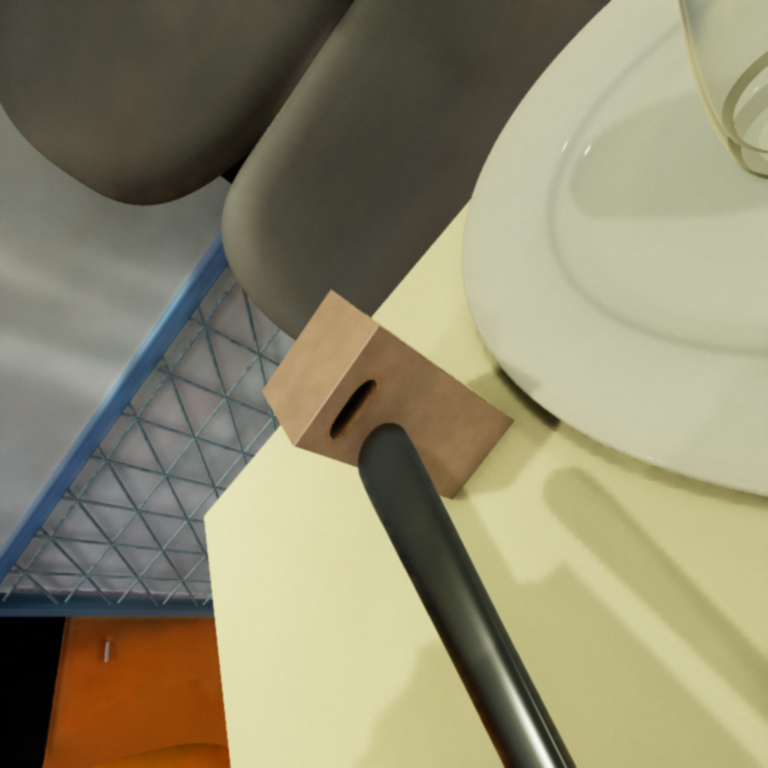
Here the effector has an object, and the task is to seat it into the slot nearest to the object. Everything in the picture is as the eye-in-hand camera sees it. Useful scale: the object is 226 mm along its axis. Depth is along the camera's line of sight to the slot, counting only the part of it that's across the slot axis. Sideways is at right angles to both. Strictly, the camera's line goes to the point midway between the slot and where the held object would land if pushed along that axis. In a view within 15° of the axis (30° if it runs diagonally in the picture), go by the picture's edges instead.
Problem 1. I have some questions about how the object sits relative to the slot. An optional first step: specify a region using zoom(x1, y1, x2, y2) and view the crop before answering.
zoom(200, 290, 540, 630)
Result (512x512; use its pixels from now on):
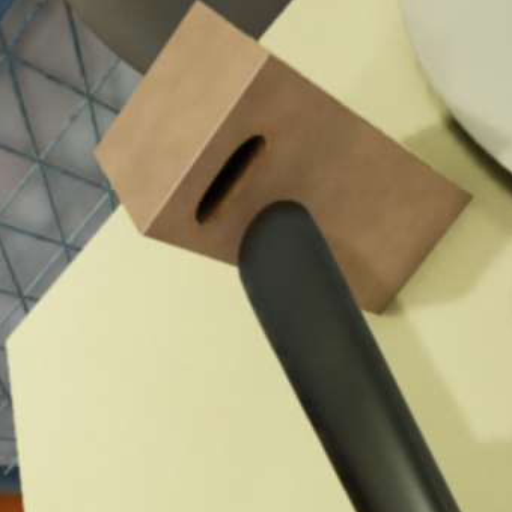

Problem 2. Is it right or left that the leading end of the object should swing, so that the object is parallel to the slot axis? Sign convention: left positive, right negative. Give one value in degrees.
9.0

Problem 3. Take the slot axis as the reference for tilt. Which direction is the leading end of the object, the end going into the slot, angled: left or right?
right

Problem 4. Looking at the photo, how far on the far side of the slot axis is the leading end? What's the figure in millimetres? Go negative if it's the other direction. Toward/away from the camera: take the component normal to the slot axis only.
2

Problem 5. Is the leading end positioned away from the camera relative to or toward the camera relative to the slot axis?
Away

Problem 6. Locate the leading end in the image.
(257, 215)

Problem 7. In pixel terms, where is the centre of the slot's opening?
(231, 180)

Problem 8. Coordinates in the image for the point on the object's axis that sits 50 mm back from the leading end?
(365, 423)

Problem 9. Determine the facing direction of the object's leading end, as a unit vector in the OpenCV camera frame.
[-0.35, -0.53, 0.77]

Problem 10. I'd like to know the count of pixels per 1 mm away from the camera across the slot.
3.3

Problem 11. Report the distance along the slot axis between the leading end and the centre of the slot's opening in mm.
12 mm

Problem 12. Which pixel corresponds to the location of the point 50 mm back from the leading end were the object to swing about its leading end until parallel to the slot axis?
(411, 396)

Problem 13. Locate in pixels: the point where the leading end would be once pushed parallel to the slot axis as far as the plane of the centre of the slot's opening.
(233, 186)
